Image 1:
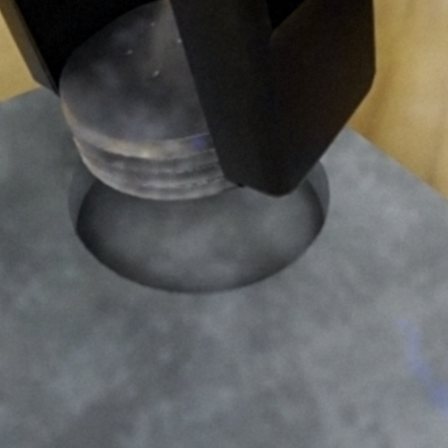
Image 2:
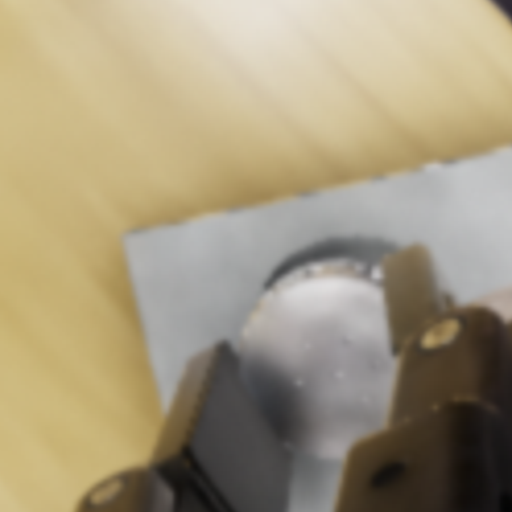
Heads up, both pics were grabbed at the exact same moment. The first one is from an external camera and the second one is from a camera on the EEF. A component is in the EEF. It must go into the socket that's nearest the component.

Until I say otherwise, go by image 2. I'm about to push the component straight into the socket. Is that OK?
No. Swing the component's rear end 8° up in the image, pivoting on its leading end. Then push it straight in.
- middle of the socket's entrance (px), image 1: (198, 185)
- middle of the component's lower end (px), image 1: (192, 109)
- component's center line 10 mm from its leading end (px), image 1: (178, 45)
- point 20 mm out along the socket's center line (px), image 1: (193, 64)
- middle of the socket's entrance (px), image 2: (354, 339)
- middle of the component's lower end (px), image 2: (340, 351)
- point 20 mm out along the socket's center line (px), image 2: (352, 364)
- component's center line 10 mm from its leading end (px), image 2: (337, 374)
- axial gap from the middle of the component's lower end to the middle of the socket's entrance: 12 mm
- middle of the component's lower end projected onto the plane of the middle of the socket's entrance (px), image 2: (342, 338)
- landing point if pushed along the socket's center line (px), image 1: (195, 175)

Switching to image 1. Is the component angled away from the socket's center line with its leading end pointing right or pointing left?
right

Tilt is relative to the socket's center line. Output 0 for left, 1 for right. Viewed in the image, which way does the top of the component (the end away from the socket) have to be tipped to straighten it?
1
